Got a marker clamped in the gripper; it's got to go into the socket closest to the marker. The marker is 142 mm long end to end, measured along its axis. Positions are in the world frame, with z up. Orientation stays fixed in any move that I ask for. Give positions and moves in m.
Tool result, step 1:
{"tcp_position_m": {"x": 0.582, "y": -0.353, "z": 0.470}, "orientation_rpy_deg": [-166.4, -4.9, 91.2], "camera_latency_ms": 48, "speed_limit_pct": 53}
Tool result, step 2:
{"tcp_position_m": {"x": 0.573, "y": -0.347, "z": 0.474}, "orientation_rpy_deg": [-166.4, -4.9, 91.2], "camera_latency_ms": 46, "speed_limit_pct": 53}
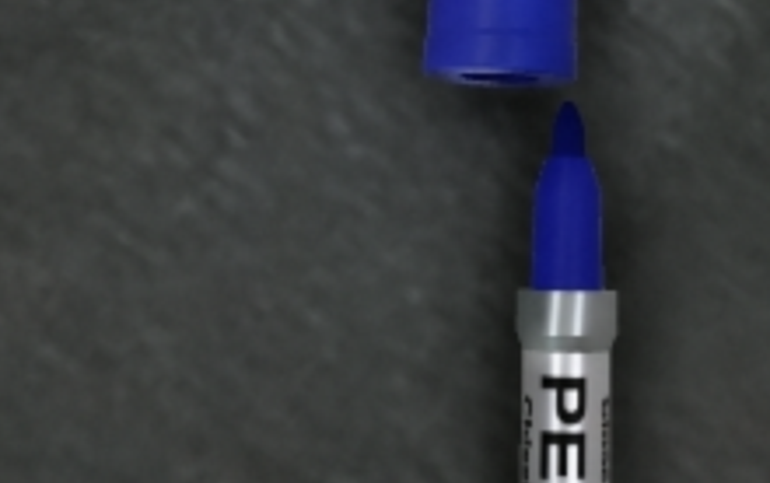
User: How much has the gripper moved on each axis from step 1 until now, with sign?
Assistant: {"x": -0.009, "y": 0.006, "z": 0.004}
